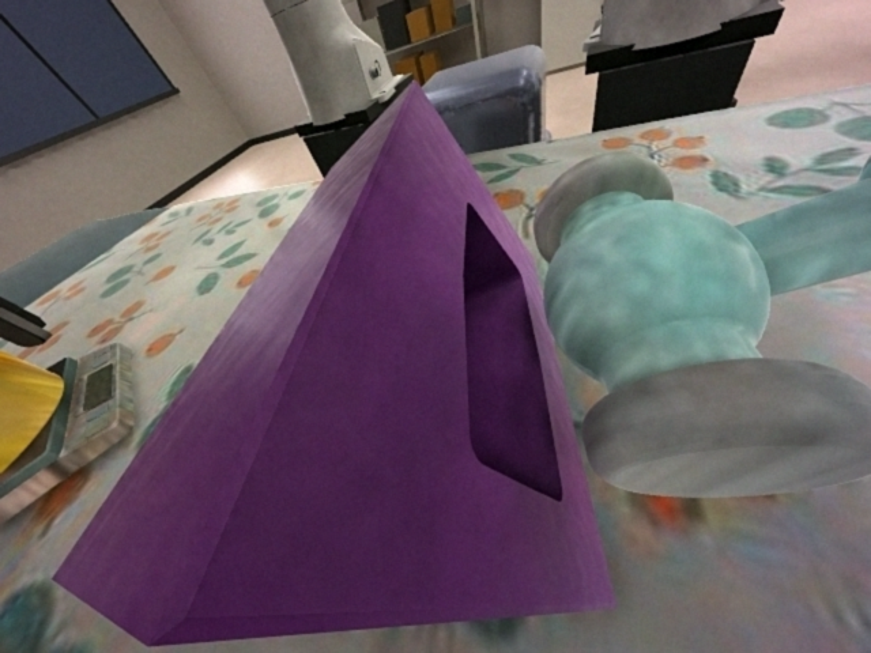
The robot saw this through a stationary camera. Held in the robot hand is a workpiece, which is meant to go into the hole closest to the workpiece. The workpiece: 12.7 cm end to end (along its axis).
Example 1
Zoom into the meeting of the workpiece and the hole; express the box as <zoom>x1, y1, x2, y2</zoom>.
<zoom>331, 50, 871, 590</zoom>
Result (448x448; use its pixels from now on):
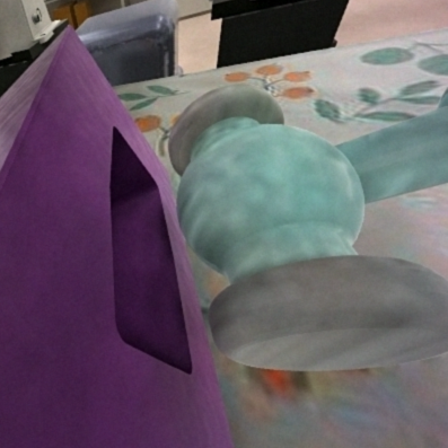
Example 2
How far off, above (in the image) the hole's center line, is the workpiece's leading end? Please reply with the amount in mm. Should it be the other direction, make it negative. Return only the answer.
-3.7
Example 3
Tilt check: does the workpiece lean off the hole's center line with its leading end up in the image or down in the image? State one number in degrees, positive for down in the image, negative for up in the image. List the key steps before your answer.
Leading end at [180, 227]
30 mm back along its center line: [306, 188]
If it were straight, that would be at [305, 180]
The difference has a component of 8.6 px down in the image
At about 4.28 px/mm, that's 8.6 / 4.28 = 2.0 mm
Its rear end leans asin(2.0 / 30) = 4° that way, so its leading end points up in the image
Final answer: -4
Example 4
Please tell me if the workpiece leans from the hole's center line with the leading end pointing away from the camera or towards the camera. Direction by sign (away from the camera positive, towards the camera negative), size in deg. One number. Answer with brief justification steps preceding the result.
Leading end at [180, 227]
30 mm back along its center line: [306, 188]
If it were straight, that would be at [305, 180]
The difference has a component of 2.0 px away from the camera
At about 1.08 px/mm, that's 2.0 / 1.08 = 1.9 mm
Its rear end leans asin(1.9 / 30) = 4° that way, so its leading end points towards the camera
Final answer: -4
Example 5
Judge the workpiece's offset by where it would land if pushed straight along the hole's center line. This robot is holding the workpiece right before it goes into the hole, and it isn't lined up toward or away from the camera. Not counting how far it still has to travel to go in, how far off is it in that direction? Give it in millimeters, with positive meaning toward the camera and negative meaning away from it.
-4.4 mm
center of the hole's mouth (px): [146, 227]
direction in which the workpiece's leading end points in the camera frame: [-0.83, 0.31, 0.46]
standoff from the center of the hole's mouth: 8.2 mm
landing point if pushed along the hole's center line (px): [155, 236]
